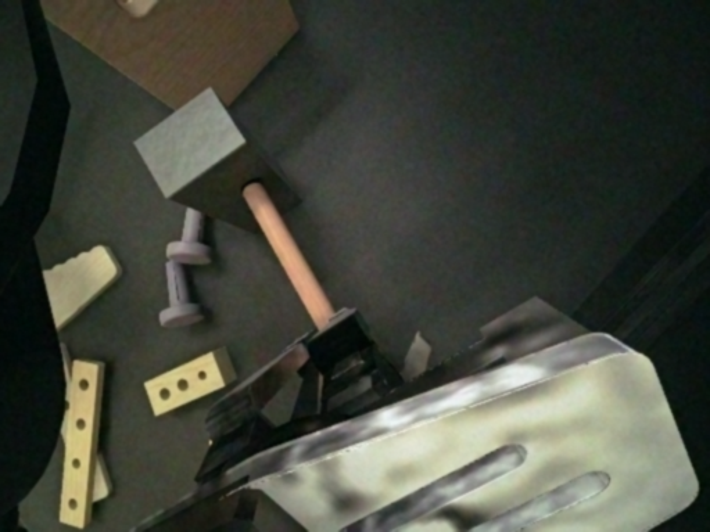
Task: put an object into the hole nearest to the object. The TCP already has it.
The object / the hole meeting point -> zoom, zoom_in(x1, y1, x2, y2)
zoom_in(200, 150, 340, 290)
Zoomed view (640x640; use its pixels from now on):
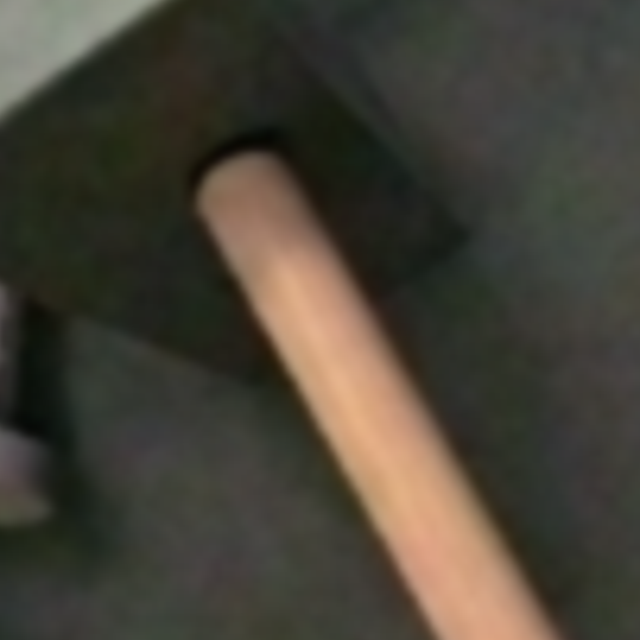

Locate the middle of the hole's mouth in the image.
[247, 169]

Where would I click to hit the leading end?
[240, 179]

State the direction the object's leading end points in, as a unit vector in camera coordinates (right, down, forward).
[-0.51, -0.84, 0.18]

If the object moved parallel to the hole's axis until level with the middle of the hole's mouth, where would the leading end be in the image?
[233, 168]

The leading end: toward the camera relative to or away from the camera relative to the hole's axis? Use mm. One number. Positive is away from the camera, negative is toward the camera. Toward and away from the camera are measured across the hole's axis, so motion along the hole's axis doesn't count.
-2.1

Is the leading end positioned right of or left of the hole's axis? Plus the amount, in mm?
Left, 1.5 mm

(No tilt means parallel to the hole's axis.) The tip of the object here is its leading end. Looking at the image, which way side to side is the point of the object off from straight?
Right

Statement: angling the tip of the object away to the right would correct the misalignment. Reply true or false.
false

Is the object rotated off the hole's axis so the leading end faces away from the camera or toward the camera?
Away
